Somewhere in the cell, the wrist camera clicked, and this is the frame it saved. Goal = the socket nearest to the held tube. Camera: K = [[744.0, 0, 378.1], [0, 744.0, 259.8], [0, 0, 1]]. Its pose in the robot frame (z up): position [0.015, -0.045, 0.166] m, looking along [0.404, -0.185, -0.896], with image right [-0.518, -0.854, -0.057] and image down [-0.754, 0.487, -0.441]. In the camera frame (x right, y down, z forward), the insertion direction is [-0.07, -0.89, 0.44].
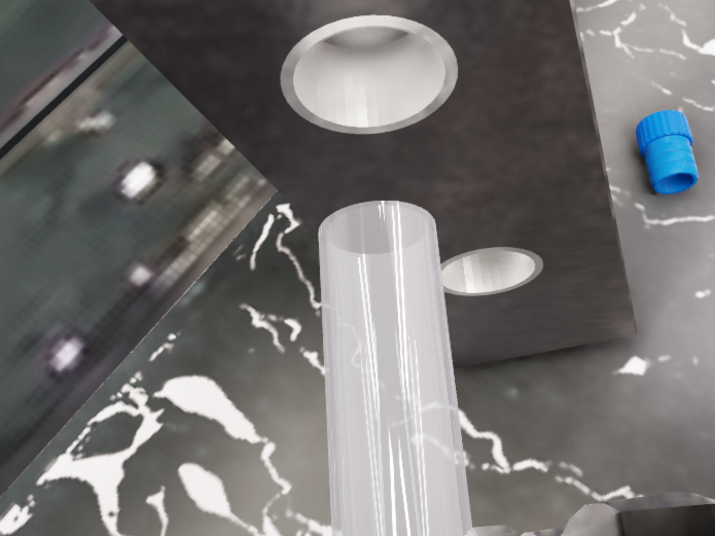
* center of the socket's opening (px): [369, 80]
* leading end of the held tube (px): [377, 231]
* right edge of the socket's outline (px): [445, 74]
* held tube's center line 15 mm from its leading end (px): [388, 369]
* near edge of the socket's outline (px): [365, 25]
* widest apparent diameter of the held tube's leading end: 117 px
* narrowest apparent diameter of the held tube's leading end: 56 px
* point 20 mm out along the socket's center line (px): [384, 246]
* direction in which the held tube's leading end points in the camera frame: [-0.07, -0.89, 0.45]
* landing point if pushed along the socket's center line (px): [367, 111]
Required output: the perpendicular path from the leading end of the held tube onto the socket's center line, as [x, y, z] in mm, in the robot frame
[-0.3, -0.6, 5.2]
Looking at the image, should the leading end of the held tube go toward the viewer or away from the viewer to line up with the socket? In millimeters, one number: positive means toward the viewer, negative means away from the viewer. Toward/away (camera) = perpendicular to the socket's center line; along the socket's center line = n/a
+5.2
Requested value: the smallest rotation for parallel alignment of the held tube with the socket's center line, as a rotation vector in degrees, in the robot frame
[0, 0, 0]
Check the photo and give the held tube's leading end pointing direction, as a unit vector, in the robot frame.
[0.89, -0.45, 0.00]
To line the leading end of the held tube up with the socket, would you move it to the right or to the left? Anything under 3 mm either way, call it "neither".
neither
